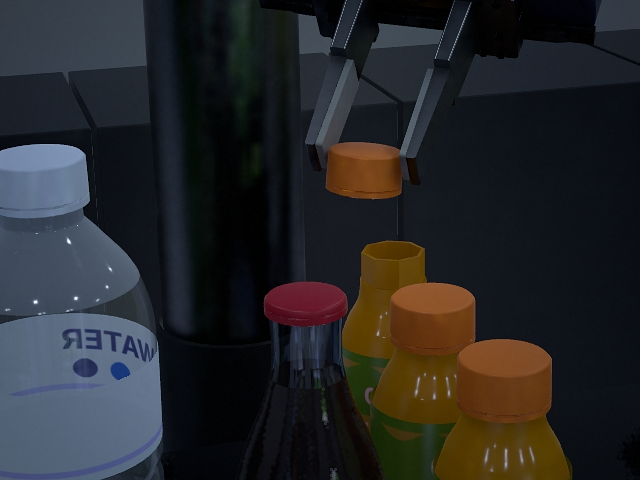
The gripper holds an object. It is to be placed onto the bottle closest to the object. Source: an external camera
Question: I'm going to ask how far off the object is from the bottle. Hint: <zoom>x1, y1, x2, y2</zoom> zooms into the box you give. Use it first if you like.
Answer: <zoom>280, 120, 500, 340</zoom>
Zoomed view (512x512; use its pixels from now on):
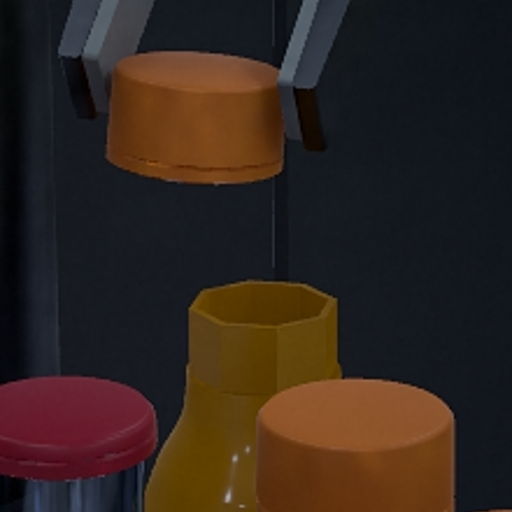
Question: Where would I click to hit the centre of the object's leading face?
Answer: (194, 163)
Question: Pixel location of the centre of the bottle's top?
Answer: (263, 303)
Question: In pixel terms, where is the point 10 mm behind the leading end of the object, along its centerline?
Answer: (198, 110)
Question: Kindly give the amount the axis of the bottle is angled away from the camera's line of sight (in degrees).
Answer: 70.9 deg
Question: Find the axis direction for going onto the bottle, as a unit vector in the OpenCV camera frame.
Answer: [0.02, 0.95, 0.32]
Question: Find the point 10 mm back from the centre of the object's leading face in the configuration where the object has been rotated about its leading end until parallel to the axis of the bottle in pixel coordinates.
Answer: (193, 111)
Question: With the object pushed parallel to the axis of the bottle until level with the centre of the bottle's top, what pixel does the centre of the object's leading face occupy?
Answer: (195, 277)
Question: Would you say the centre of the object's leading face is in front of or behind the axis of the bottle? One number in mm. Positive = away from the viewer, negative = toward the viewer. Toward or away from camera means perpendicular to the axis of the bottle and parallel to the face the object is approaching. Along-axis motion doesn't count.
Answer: 15.6
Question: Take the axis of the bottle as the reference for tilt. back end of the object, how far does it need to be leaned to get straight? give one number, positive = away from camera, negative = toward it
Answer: -3.3°
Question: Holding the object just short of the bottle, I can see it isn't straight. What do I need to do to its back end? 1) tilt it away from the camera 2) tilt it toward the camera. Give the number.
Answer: 2
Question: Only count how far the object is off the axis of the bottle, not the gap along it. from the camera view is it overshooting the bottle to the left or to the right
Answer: to the left
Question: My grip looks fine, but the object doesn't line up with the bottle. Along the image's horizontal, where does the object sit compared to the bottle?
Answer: To the left of it.
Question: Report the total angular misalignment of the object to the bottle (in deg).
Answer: 5.8 deg
